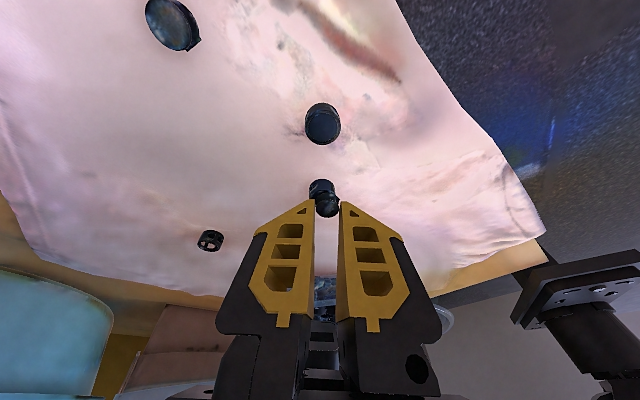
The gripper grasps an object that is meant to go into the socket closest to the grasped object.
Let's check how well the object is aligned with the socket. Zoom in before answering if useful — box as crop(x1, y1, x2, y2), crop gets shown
crop(270, 160, 370, 260)
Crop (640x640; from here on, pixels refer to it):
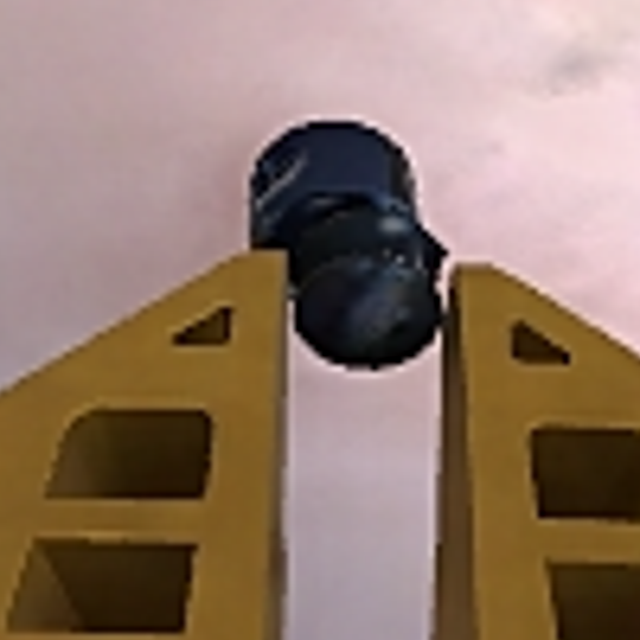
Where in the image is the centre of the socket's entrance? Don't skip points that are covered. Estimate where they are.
(335, 251)
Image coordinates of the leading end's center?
(368, 262)
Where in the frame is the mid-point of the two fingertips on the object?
(367, 296)
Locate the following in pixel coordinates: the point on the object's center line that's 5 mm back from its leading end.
(368, 300)
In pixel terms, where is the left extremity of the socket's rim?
(264, 256)
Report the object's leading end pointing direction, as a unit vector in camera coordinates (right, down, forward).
[0.03, -0.66, 0.75]
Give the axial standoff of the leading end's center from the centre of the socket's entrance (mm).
3.2 mm
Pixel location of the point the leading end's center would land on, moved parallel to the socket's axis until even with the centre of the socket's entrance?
(366, 239)
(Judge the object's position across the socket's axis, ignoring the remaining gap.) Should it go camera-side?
No.
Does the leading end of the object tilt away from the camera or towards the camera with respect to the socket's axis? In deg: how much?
away, 3°
